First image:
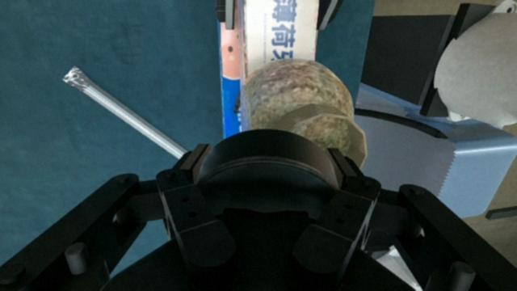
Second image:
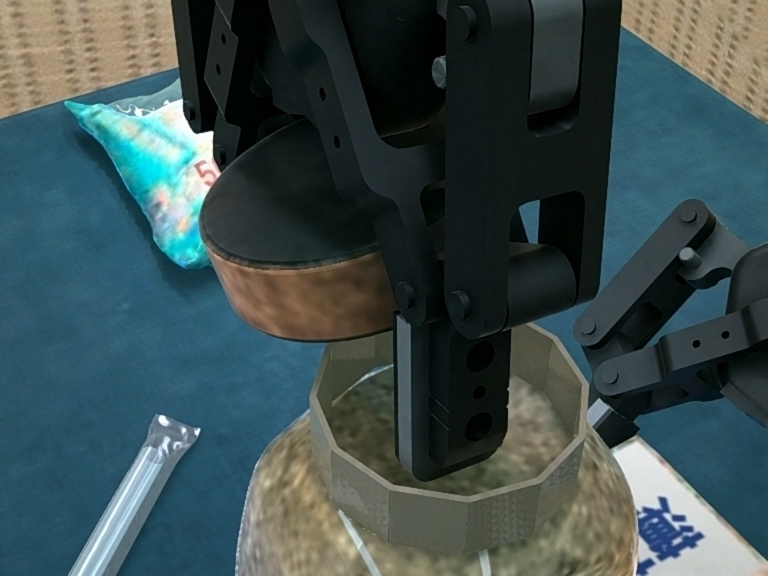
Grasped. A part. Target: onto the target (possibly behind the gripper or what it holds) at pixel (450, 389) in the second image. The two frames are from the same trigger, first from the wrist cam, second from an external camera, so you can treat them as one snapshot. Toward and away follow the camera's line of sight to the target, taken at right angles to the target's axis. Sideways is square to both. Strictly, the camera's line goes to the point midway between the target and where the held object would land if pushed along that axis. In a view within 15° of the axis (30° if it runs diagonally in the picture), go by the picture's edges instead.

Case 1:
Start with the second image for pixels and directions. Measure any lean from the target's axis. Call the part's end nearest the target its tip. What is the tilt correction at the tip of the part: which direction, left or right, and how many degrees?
Left, 17°

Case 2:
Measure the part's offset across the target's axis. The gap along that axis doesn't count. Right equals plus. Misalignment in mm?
-19 mm

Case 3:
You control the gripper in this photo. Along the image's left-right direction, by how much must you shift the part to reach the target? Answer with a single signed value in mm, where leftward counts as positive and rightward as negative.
-19 mm

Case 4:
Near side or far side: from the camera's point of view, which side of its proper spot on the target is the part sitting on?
Far side

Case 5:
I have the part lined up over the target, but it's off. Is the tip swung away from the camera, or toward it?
Toward the camera.

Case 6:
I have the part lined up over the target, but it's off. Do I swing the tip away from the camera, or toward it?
Away from the camera.

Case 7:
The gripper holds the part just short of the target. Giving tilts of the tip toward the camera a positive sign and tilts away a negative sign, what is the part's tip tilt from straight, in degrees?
+5°
